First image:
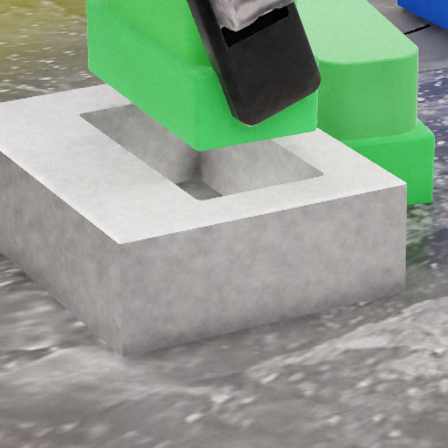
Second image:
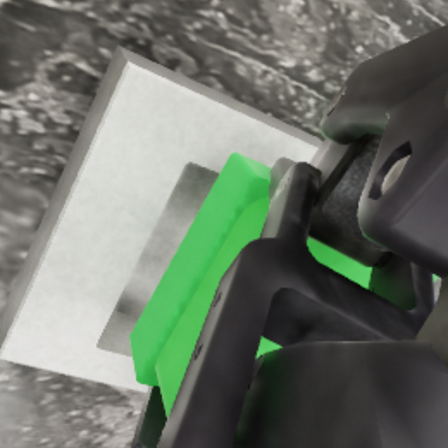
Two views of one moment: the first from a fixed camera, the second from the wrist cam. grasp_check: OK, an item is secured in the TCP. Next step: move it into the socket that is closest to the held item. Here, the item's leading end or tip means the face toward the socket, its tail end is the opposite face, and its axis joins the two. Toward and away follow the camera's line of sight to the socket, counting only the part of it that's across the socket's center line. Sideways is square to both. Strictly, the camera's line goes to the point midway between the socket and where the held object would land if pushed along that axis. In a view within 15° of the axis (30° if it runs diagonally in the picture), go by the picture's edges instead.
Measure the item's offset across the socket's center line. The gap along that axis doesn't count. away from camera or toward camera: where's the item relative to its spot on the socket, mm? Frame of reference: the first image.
away from camera, 10.7 mm
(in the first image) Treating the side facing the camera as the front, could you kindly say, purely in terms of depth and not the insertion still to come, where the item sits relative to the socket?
Behind it
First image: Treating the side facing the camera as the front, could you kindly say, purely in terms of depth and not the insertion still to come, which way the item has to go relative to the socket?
Toward the front
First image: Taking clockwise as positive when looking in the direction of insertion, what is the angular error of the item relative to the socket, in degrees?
1.6°
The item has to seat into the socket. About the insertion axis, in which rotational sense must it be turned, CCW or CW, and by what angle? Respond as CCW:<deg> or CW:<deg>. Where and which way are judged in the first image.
CCW:1.6
